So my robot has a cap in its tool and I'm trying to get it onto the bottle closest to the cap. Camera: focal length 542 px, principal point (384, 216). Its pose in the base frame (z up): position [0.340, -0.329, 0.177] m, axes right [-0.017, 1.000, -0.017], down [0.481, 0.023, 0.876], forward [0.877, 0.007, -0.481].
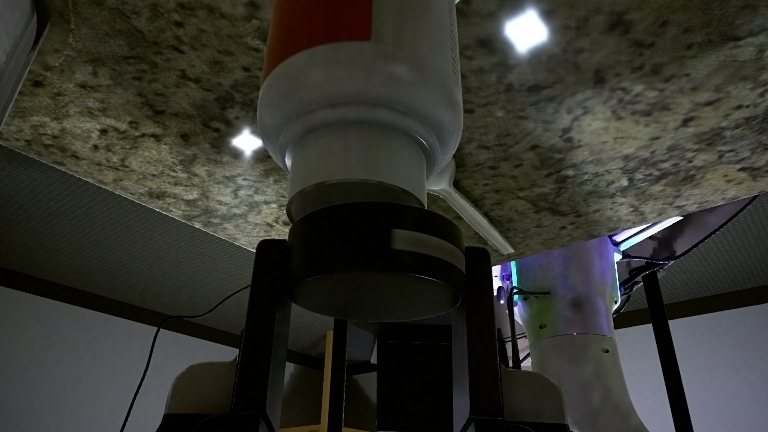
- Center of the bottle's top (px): (356, 216)
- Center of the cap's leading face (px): (376, 239)
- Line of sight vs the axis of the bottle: 61°
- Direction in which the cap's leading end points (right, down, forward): [0.02, -0.90, 0.43]
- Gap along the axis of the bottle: 3.5 mm
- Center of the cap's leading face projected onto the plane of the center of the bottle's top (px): (376, 226)

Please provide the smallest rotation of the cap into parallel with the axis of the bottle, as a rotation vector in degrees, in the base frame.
[0, -3, 0]

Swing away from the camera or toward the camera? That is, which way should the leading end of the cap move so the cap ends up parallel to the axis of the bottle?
Away

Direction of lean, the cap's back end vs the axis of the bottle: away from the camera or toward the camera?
Away

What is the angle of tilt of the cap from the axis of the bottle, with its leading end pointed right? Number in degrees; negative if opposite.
0

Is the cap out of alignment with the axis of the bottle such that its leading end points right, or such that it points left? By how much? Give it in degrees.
0°

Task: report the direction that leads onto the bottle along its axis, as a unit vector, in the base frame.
[0.00, 0.00, -1.00]

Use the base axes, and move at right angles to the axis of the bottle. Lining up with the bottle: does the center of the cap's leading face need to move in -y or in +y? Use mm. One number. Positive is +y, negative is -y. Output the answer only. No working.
-4.5

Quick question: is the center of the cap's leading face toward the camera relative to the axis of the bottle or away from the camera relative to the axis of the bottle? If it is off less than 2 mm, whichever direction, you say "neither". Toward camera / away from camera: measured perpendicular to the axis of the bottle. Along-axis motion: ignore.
Away

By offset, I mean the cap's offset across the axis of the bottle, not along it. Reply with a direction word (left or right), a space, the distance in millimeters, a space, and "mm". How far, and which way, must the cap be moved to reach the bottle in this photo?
left 4.6 mm
